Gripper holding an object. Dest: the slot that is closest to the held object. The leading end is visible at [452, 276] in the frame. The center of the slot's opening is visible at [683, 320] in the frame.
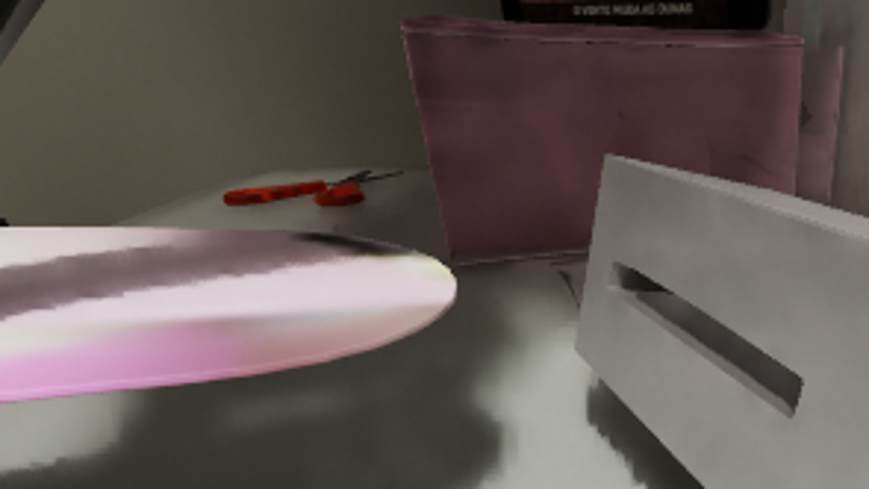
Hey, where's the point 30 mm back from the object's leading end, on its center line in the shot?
[158, 287]

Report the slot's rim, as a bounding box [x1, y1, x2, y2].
[608, 261, 801, 416]

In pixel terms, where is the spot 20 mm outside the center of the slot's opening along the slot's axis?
[544, 314]

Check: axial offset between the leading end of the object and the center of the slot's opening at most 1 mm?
No

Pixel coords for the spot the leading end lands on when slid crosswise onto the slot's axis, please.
[487, 312]

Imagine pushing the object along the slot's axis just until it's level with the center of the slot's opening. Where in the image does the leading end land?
[624, 288]

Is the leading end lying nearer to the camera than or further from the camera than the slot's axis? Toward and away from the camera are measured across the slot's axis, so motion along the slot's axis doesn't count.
Further

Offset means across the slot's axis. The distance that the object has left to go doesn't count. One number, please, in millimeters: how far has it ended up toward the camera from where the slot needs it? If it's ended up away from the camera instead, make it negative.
-18.5 mm

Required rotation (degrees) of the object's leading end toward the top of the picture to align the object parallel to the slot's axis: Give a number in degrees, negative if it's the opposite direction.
-7

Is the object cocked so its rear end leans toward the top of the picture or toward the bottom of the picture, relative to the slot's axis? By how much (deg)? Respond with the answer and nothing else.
Down, 7°

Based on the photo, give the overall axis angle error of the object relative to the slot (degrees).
7°
